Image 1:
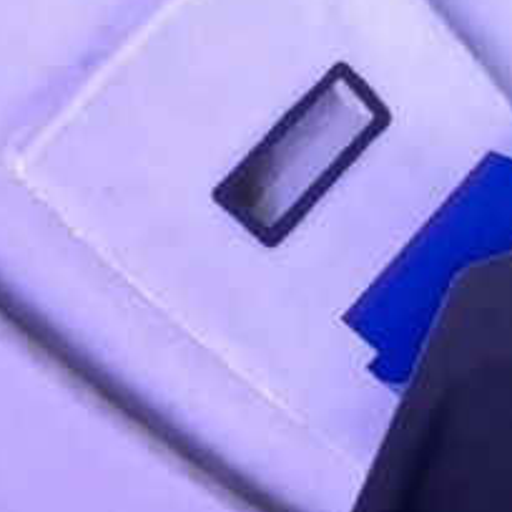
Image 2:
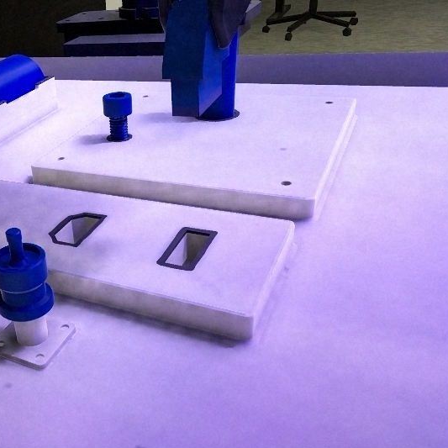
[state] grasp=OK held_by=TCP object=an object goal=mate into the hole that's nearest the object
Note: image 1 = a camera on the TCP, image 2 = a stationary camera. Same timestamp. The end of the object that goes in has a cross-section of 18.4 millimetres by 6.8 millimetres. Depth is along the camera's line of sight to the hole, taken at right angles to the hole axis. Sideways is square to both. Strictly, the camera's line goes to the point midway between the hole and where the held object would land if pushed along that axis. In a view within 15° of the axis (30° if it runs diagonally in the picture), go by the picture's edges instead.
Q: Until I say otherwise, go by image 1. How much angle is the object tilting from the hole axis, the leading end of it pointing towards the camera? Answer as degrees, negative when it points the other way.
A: 1
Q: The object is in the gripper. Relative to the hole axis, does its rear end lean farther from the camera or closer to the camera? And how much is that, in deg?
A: Farther, 1°
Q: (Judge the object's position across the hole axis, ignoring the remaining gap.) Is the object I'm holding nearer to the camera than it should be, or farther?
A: It's nearer than it should be.
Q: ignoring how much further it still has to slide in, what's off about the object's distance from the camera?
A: it's too close
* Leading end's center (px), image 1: [440, 257]
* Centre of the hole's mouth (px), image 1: [305, 154]
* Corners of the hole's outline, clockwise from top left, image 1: [341, 75], [379, 118], [271, 232], [229, 192]
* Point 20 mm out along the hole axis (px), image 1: [369, 192]
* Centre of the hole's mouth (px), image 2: [187, 247]
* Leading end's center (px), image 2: [197, 104]
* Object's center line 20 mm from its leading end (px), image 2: [196, 20]
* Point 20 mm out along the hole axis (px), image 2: [187, 185]
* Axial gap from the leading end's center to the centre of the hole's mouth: 42 mm
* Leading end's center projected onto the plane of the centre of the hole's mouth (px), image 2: [196, 245]
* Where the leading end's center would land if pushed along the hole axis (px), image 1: [282, 156]
